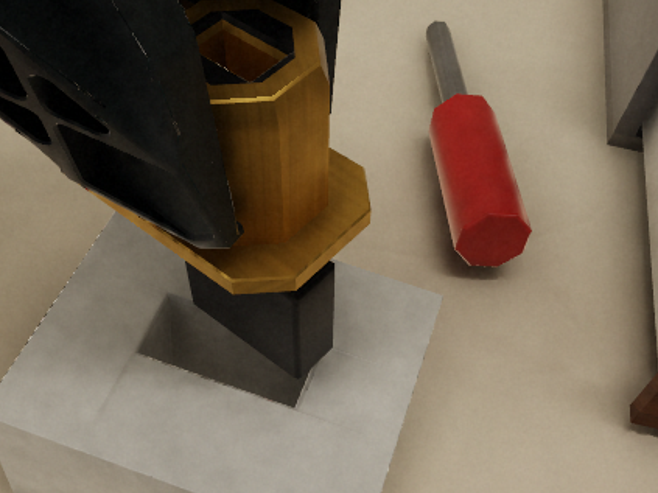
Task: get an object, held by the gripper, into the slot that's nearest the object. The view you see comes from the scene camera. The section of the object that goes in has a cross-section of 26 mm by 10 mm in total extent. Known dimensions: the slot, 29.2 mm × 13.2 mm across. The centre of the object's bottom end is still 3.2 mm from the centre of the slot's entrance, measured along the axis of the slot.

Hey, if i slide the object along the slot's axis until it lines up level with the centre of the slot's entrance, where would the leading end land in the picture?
(260, 335)

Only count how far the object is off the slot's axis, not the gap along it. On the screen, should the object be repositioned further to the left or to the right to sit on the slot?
It should be repositioned further to the left.

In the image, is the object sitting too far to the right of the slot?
Yes

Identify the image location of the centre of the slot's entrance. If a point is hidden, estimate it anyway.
(230, 349)

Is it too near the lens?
No

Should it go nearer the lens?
Yes

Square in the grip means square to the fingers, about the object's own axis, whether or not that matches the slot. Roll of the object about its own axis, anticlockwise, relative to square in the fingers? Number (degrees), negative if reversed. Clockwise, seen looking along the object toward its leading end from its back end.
-14

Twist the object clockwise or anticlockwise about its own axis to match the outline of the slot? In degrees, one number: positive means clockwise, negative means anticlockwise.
-22

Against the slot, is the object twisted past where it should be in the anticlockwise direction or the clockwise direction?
clockwise

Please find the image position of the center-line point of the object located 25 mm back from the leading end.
(252, 228)

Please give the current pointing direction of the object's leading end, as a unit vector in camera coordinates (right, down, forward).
[0.02, 0.54, 0.84]
